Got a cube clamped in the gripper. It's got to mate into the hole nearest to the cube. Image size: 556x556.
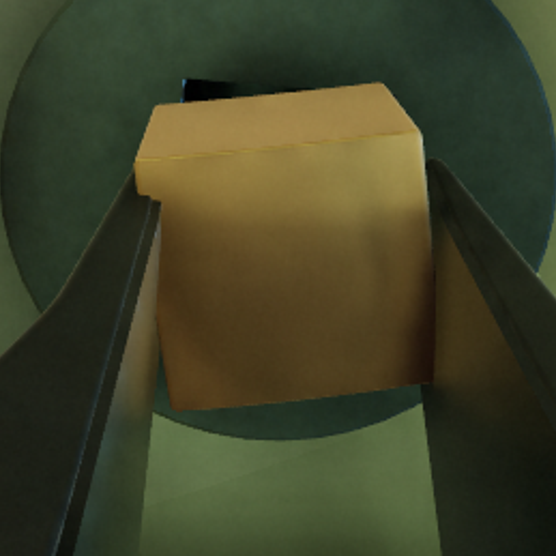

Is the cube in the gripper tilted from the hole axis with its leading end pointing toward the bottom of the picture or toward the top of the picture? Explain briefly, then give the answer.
Leading end at [281, 202]
20 mm back along its center line: [289, 251]
If it were straight, that would be at [291, 245]
The difference has a component of 5.9 px toward the bottom of the picture
At about 8.36 px/mm, that's 5.9 / 8.36 = 0.7 mm
Its rear end leans asin(0.7 / 20) = 2° that way, so its leading end points toward the top of the picture
Answer: Up

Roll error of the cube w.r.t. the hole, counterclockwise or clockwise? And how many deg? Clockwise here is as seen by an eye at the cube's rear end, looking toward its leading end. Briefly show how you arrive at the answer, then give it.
Across its leading end, its midline runs from [167, 213] to [395, 188]
Matched to the hole, that would run from [166, 192] to [395, 209]
So it's rolled about 11° counterclockwise
Answer: 11 degrees counterclockwise

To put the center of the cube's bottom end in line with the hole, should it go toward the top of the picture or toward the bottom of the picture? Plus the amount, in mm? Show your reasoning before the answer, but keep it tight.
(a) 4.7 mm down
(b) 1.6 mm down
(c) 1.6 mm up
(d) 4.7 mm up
Leading end at [281, 202], hole at [282, 190]
Gap along the axis ≈ 13.4 mm
Pushed straight in, it lands at [276, 179]
Its miss has a component of 10.7 px toward the top of the picture
Scale that way ≈ 6.77 px/mm
Offset = 10.7 / 6.77 = 1.6 mm
Answer: b

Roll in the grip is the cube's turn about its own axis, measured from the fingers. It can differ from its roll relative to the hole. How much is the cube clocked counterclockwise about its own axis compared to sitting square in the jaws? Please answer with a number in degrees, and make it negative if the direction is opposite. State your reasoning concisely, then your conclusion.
Across its leading end, its midline runs from [167, 213] to [395, 188]
Square in the fingers, that would run from [166, 196] to [395, 204]
So it's rolled about 9° counterclockwise
Answer: +9

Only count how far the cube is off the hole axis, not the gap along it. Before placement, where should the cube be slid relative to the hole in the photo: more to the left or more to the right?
It should be slid more to the right.

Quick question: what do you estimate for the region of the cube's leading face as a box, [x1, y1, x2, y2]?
[153, 81, 405, 315]

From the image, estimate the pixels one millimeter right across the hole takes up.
7.1

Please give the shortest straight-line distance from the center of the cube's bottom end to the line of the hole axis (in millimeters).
1.8
